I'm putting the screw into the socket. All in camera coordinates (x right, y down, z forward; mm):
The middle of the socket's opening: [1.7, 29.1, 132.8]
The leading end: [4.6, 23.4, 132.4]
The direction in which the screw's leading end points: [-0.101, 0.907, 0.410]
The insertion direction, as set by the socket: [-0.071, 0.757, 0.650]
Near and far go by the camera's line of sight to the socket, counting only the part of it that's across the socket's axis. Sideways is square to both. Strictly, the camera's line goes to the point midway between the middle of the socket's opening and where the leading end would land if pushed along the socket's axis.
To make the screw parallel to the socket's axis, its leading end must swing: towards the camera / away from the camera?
Away

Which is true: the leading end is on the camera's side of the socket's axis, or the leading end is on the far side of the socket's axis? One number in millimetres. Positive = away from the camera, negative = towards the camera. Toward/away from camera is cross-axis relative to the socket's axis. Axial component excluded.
3.7

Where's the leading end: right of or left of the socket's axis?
Right
